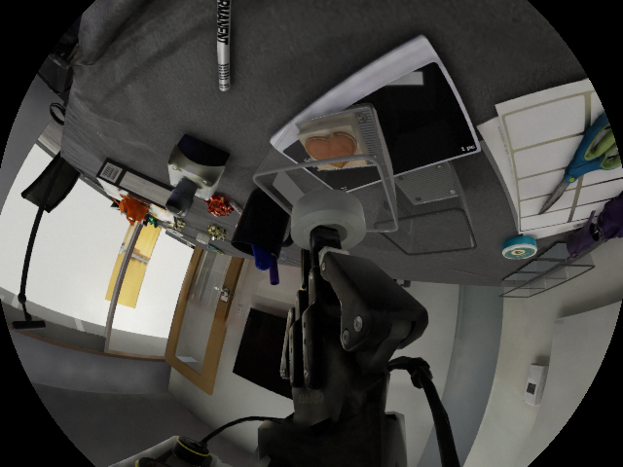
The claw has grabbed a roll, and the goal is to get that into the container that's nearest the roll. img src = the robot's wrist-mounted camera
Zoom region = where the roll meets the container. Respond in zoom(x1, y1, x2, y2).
zoom(150, 50, 420, 320)
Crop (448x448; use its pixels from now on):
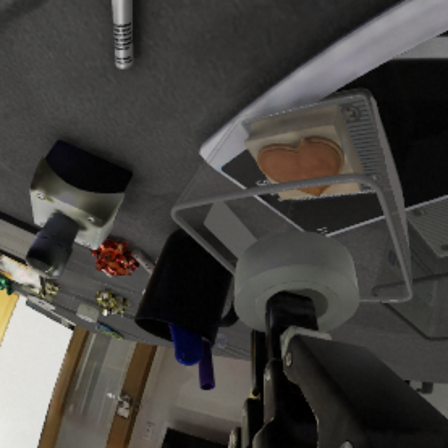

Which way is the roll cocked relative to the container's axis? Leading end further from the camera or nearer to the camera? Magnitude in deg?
Further, 14°

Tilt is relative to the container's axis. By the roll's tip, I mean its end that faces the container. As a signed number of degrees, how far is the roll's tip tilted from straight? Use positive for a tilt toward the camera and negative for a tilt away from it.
-14°

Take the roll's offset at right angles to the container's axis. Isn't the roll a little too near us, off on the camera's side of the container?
Yes

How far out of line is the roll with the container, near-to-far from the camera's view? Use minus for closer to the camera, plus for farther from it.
-7.0 mm

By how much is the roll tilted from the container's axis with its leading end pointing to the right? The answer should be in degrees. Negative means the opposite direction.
-13

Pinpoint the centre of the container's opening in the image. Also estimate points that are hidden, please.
(300, 258)

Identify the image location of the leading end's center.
(294, 272)

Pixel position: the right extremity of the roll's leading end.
(351, 275)

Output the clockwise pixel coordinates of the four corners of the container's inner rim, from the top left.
(167, 212), (372, 180), (410, 301), (262, 299)

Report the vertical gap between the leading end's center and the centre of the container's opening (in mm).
11.8 mm

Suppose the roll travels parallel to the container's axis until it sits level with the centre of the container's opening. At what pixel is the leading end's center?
(299, 251)

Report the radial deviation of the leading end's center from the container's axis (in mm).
7.1 mm
